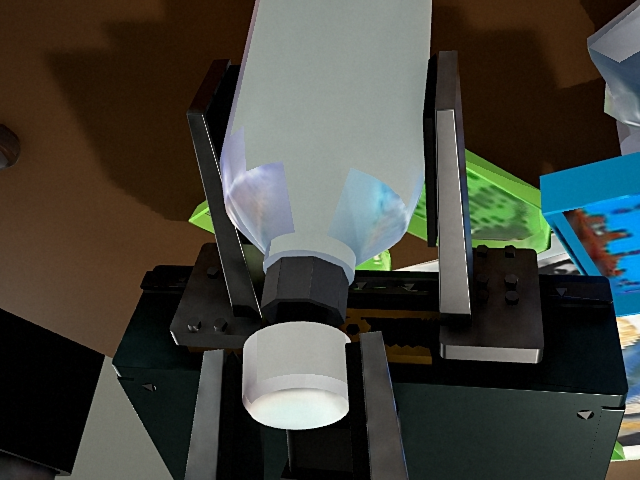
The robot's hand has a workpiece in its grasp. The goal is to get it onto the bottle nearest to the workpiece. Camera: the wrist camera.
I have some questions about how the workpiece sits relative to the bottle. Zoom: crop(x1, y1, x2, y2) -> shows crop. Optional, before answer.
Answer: crop(230, 270, 390, 430)
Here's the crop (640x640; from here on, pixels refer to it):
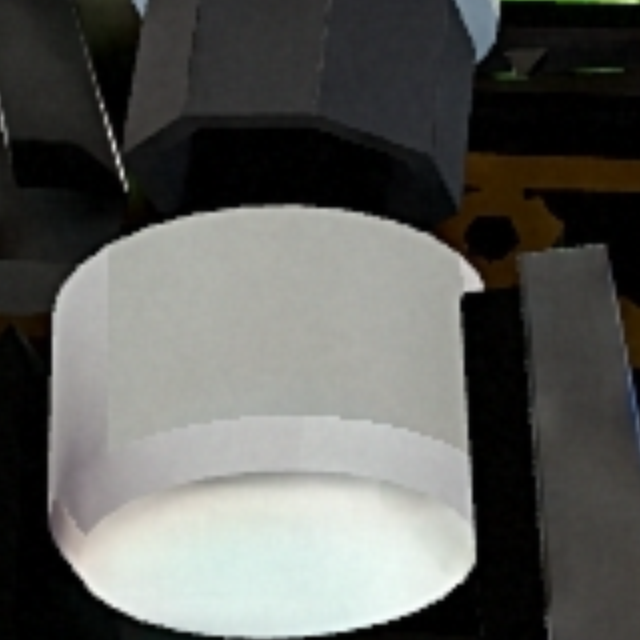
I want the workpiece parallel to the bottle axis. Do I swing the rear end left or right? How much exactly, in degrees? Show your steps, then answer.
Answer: Leading end at (271, 318)
10 mm back along its center line: (276, 501)
If it were straight, that would be at (244, 509)
The difference has a component of 30.3 px right
At about 20.6 px/mm, that's 30.3 / 20.6 = 1.5 mm
Its rear end leans asin(1.5 / 10) = 9° that way, so its leading end points left
=> 9 deg left
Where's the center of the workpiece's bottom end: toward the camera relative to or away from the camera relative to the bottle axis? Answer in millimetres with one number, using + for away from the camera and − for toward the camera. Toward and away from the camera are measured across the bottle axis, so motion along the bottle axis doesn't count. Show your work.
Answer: Leading end at (271, 318), bottle at (289, 185)
Gap along the axis ≈ 5.2 mm
Pushed straight on, it lands at (284, 223)
Its miss has a component of 38.3 px away from the camera
Scale that way ≈ 7.97 px/mm
Offset = 38.3 / 7.97 = 4.8 mm
=> 4.8
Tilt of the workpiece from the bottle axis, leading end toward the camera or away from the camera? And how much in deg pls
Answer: 8 deg away
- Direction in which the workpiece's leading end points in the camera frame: [-0.04, -0.79, 0.61]
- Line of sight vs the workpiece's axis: 61 deg
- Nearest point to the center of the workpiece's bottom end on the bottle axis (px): (276, 282)
